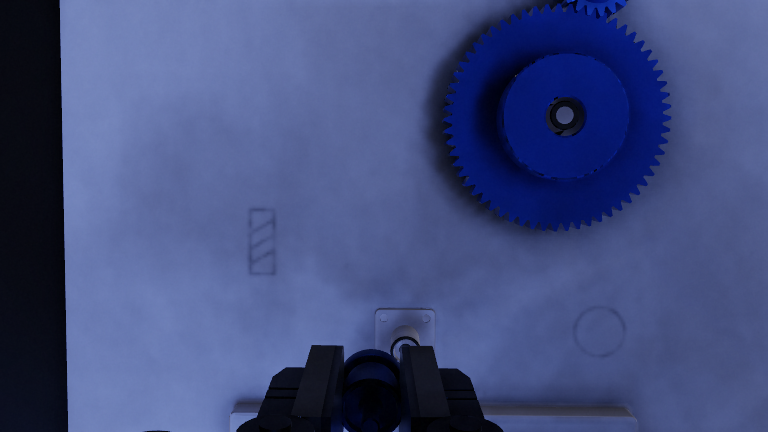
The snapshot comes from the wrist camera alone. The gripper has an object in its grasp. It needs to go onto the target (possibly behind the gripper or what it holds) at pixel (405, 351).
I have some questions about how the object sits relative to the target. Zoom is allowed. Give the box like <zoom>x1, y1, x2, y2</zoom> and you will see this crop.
<zoom>260, 242, 450, 432</zoom>
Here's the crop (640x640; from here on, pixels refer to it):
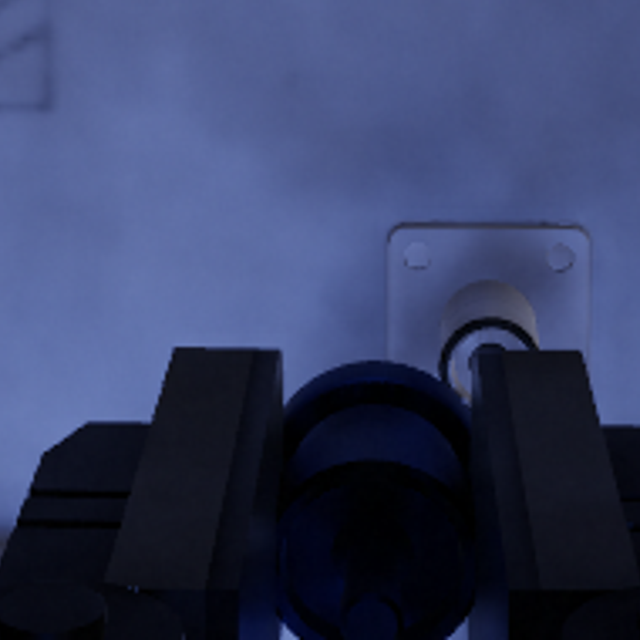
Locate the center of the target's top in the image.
[491, 370]
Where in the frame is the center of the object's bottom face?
[376, 460]
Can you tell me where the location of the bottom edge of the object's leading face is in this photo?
[376, 561]
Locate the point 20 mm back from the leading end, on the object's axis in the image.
[370, 603]
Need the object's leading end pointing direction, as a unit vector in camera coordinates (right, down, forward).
[0.00, -0.21, 0.98]
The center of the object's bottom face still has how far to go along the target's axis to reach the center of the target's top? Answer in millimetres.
Hard to tell when looking along the axis: about 31 to 52 mm. A side view would help.
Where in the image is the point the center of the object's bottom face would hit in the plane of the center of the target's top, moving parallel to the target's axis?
[389, 342]
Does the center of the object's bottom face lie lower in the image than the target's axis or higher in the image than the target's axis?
Higher
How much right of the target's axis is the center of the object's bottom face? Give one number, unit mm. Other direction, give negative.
-8
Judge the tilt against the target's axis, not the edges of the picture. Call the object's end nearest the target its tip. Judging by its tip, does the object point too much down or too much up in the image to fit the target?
up
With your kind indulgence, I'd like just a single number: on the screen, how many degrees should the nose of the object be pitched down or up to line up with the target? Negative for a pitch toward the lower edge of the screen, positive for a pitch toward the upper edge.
-8.4°
